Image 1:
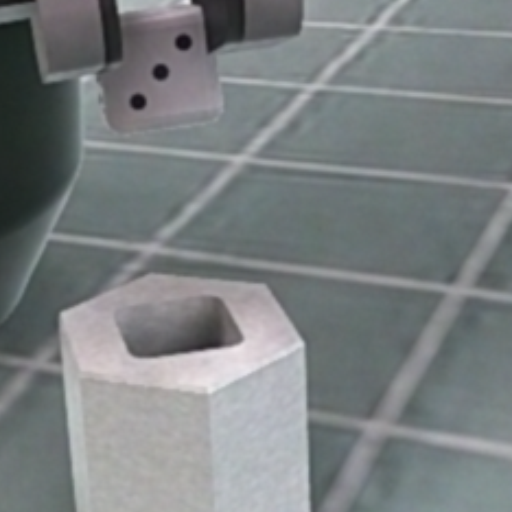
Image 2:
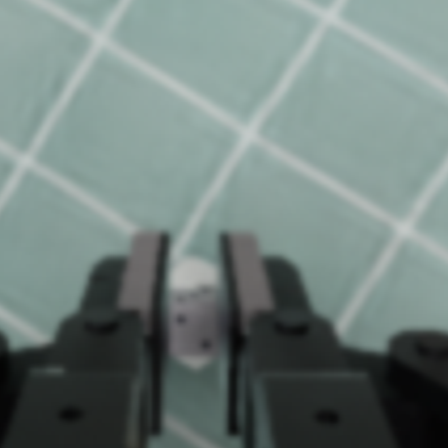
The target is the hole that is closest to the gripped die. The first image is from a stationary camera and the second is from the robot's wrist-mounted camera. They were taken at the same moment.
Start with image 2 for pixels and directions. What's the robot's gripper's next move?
Swing the gripped die's tail end 14° toward the top of the picture, pivoting on its leading end. Roll it 5° anticlockwise, as seen from its tail end. Shift the gripped die 1.6 mm toward the bottom of the picture. Then guide it straight in.
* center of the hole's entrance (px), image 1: (176, 326)
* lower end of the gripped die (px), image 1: (162, 124)
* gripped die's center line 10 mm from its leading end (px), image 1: (149, 24)
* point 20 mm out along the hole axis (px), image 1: (165, 148)
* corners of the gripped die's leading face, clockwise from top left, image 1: (101, 126), (211, 111), (227, 122), (109, 139)
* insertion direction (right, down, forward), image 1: [0.11, 0.93, 0.35]
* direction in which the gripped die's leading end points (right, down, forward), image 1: [0.15, 0.98, 0.12]
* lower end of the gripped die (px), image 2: (193, 313)
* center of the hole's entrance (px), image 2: (194, 312)
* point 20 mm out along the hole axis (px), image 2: (191, 320)
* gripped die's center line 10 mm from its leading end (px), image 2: (193, 329)
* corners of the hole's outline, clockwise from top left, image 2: (167, 288), (219, 285), (222, 337), (170, 340)
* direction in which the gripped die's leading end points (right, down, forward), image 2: [0.03, -0.23, 0.97]
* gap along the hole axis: 23.2 mm
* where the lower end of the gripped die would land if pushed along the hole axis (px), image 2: (196, 306)
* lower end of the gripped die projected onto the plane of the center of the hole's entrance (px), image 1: (175, 333)
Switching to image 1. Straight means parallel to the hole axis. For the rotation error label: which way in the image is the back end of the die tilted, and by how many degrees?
Left, 4°
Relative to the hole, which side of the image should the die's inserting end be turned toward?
Left
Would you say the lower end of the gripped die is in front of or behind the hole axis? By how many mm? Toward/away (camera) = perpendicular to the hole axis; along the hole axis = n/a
in front, 1.7 mm
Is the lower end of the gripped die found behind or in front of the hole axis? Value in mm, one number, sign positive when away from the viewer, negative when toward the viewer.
-1.7
